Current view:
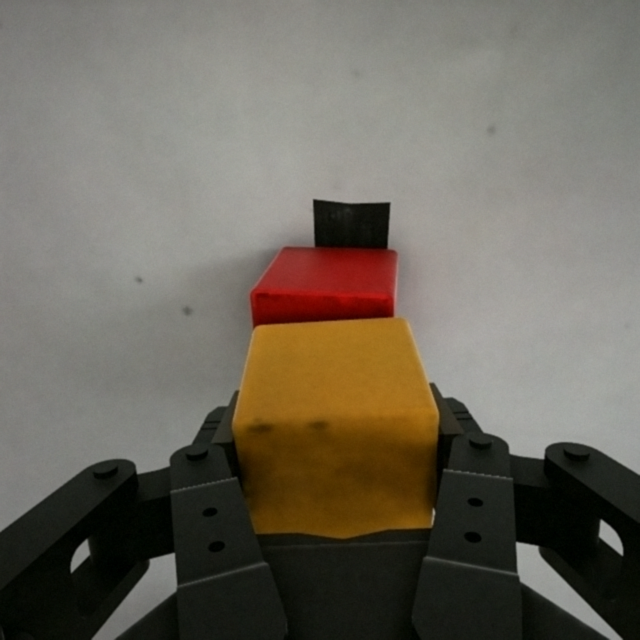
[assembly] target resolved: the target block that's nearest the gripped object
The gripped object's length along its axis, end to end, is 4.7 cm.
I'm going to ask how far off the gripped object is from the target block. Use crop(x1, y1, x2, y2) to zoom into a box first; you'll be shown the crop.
crop(160, 250, 480, 570)
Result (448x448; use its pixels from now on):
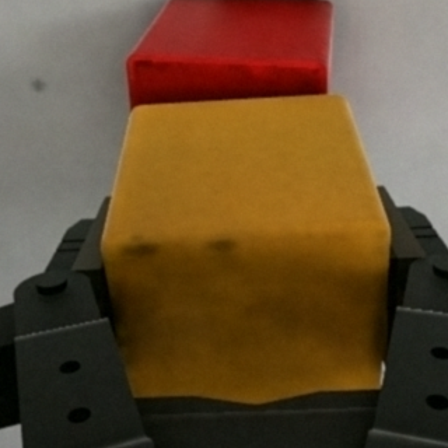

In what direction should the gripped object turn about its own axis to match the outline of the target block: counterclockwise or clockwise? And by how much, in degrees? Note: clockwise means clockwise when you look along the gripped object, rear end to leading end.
2° clockwise

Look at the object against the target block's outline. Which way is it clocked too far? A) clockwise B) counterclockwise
B

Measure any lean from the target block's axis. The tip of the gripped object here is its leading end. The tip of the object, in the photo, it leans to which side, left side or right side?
left

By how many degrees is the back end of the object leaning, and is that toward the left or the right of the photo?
10°, toward the right.

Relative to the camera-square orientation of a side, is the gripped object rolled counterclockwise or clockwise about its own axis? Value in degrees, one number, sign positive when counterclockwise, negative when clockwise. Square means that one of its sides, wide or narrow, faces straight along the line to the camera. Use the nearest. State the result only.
0

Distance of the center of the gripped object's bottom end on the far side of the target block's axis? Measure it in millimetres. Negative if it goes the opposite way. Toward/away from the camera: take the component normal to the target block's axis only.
3

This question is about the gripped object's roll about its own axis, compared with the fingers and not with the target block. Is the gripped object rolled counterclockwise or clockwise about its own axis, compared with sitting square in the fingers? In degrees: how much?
1° counterclockwise
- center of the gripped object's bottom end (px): (243, 184)
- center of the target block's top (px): (225, 153)
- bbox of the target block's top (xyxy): [123, 59, 326, 240]
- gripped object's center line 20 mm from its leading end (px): (246, 240)
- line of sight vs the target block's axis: 33°
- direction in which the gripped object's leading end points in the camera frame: [-0.01, -0.47, 0.88]
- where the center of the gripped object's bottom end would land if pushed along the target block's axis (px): (246, 171)
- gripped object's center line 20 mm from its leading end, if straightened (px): (229, 238)
